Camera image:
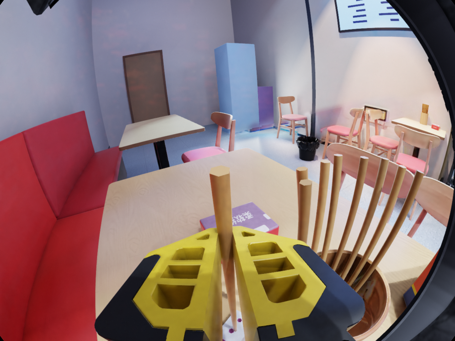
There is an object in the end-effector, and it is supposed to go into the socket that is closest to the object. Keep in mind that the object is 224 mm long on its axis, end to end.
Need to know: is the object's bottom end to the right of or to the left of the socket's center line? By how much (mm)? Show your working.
Bottom at [235, 330], socket at [231, 330]
Gap along the axis ≈ 0.8 mm
Pushed straight in, it lands at [235, 330]
Its miss has a component of 4.0 px right
Scale that way ≈ 0.82 px/mm
Offset = 4.0 / 0.82 = 4.9 mm
So: 4.9 mm right

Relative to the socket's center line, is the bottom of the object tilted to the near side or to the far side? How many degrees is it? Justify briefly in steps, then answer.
Bottom at [235, 330]
50 mm back along its center line: [234, 320]
If it were straight, that would be at [232, 316]
The difference has a component of 3.6 px to the near side
At about 0.84 px/mm, that's 3.6 / 0.84 = 4.3 mm
Its back end leans asin(4.3 / 50) = 5° that way, so its bottom points to the far side
So: 5 degrees to the far side

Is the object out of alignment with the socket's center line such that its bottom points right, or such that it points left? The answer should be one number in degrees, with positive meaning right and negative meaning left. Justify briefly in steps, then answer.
Bottom at [235, 330]
50 mm back along its center line: [234, 320]
If it were straight, that would be at [232, 316]
The difference has a component of 0.7 px right
At about 0.99 px/mm, that's 0.7 / 0.99 = 0.7 mm
Its back end leans asin(0.7 / 50) = 1° that way, so its bottom points left
So: -1

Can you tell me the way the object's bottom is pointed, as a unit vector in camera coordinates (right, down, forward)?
[0.05, 0.86, 0.50]

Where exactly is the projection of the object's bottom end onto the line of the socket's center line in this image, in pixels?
[231, 330]
